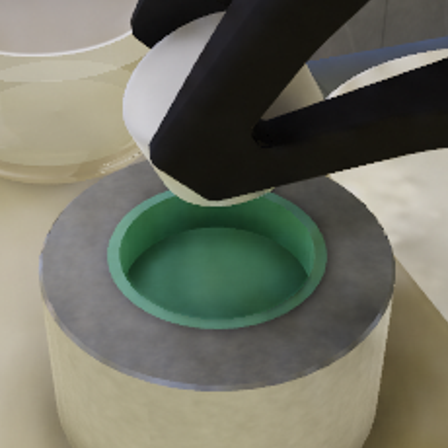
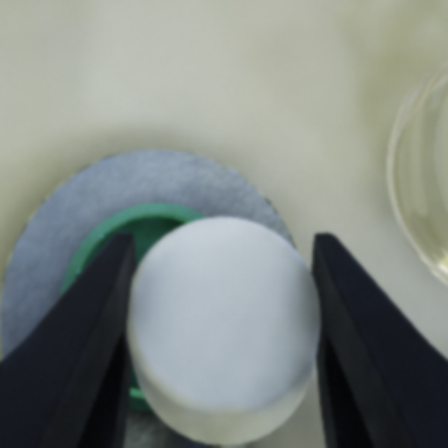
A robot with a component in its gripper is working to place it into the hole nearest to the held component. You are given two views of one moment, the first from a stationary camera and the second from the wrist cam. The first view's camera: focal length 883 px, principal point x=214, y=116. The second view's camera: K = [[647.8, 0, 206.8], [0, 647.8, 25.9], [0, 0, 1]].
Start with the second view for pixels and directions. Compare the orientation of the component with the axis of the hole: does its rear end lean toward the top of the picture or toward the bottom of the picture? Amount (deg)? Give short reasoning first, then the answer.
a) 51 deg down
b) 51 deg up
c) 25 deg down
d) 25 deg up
Leading end at x=223, y=340
10 mm back along its center line: x=222, y=316
If it were straight, that would be at x=233, y=346
The difference has a component of 30.2 px toward the top of the picture
At about 7.08 px/mm, that's 30.2 / 7.08 = 4.3 mm
Its rear end leans asin(4.3 / 10) = 25° that way, so its leading end points toward the bottom of the picture
=> d
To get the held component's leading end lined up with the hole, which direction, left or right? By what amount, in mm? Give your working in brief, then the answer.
Leading end at x=223, y=340, hole at x=157, y=301
Gap along the axis ≈ 16.3 mm
Pushed straight in, it lands at x=209, y=332
Its miss has a component of 52.5 px right
Scale that way ≈ 5.19 px/mm
Offset = 52.5 / 5.19 = 10.1 mm
=> Left, 10.1 mm
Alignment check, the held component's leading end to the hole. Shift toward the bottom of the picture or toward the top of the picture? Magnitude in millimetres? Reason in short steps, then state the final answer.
Leading end at x=223, y=340, hole at x=157, y=301
Gap along the axis ≈ 16.3 mm
Pushed straight in, it lands at x=209, y=332
Its miss has a component of 31.3 px toward the bottom of the picture
Scale that way ≈ 5.71 px/mm
Offset = 31.3 / 5.71 = 5.5 mm
=> Up, 5.5 mm
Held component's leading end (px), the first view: x=239, y=132
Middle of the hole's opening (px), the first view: x=217, y=248
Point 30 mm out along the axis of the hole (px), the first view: x=217, y=96
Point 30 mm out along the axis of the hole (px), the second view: x=171, y=309
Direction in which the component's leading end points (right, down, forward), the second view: [0.03, 0.72, 0.69]
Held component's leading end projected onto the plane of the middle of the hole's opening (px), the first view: x=238, y=208
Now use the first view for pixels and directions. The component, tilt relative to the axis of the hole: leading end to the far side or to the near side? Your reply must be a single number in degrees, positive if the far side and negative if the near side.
14
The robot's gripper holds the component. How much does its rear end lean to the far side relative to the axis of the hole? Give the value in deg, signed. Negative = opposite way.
-14
